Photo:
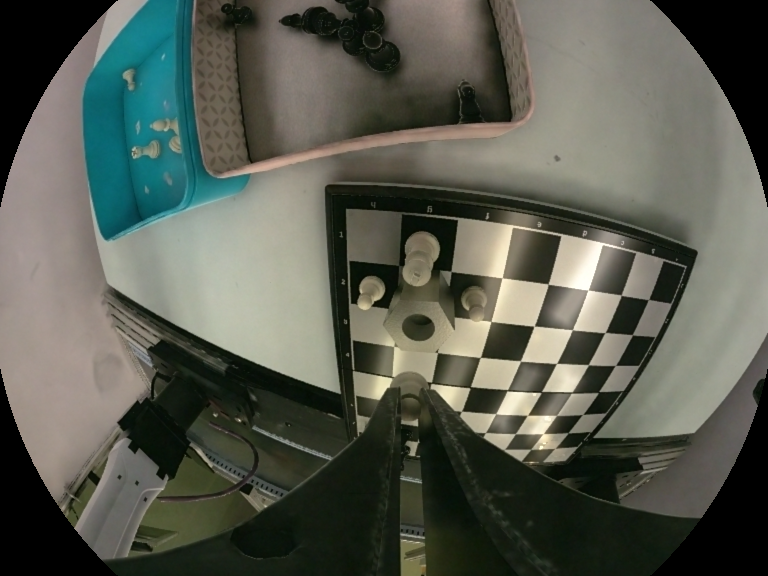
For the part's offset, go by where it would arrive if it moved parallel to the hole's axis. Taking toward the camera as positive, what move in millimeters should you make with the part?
4.8 mm
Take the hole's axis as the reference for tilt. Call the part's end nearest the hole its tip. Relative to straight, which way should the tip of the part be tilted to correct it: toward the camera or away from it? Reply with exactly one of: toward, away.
toward
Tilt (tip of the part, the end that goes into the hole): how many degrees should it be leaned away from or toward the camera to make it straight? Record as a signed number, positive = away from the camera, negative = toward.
-28°
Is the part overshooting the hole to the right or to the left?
right
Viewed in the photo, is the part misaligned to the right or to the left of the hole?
Right
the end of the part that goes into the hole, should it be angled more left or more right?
right
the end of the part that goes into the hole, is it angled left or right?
left
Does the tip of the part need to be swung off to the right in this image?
Yes.
